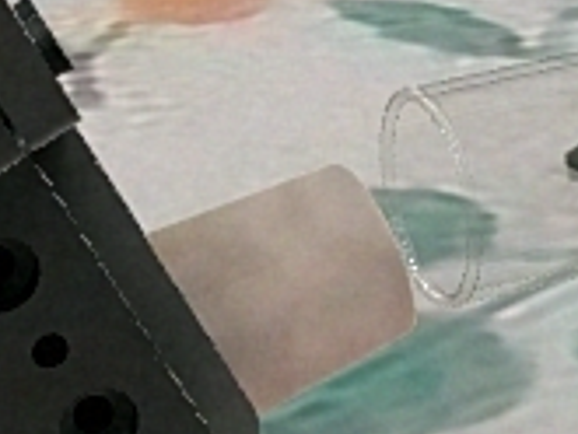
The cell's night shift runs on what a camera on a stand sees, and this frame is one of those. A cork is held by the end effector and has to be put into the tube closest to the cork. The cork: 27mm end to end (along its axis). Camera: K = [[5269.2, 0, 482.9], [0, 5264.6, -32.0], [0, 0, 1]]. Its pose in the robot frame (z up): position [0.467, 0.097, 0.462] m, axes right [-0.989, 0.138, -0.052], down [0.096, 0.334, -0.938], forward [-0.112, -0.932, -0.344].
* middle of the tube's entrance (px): [423, 199]
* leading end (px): [375, 245]
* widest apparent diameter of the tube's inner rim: 199 px
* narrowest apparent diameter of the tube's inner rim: 71 px
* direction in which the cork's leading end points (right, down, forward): [0.88, -0.39, 0.28]
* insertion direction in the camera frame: [0.91, -0.19, 0.38]
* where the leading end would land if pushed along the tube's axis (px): [453, 228]

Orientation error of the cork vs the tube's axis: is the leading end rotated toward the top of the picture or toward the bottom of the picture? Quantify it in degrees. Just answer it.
up, 11.9°

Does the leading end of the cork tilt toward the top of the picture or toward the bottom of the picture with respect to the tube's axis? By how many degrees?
up, 11.9°

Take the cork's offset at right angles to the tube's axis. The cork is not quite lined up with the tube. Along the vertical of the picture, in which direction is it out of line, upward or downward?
Downward

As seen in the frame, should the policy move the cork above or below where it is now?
Above

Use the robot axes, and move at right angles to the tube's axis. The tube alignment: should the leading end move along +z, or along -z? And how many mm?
+z, 0.5 mm

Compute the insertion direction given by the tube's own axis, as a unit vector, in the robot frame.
[-0.96, -0.29, 0.00]

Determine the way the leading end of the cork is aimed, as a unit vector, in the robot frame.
[-0.93, -0.27, 0.23]

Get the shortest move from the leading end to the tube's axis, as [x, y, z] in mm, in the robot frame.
[1.8, -6.0, 0.5]

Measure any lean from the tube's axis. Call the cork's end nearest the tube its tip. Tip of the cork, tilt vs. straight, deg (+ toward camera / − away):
6.0°

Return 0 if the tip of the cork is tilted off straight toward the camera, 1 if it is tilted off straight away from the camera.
0

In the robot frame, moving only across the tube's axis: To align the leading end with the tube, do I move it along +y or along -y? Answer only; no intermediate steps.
-y

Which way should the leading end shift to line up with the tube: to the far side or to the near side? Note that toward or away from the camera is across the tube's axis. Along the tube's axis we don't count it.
far side

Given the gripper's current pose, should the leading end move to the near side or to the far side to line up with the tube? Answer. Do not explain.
far side
